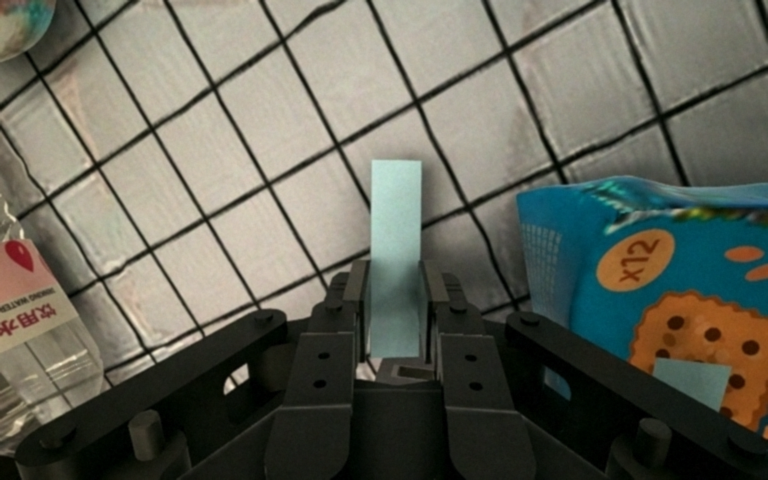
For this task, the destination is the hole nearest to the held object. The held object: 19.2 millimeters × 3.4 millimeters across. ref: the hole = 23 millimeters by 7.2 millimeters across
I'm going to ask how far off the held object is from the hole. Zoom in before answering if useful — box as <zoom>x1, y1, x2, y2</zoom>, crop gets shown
<zoom>280, 170, 510, 400</zoom>
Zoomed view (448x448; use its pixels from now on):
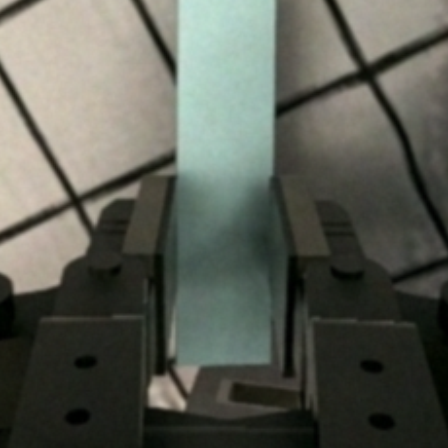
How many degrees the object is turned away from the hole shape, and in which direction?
16° counterclockwise
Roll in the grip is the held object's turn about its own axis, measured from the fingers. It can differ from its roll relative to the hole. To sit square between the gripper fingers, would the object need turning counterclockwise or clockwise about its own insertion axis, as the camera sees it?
Clockwise
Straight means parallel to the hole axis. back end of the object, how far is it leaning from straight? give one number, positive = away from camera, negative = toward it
+12°
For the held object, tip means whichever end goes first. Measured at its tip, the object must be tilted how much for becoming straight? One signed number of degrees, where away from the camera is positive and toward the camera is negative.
+12°
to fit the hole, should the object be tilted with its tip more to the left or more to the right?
left
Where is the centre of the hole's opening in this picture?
[285, 398]
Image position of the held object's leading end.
[223, 362]
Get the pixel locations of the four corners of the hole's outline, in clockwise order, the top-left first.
[232, 381], [342, 395], [341, 416], [226, 401]
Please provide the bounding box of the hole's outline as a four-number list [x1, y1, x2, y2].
[226, 381, 342, 416]
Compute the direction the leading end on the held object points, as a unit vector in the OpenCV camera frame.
[-0.01, 1.00, 0.08]
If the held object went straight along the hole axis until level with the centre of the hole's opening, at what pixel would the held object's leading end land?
[222, 395]
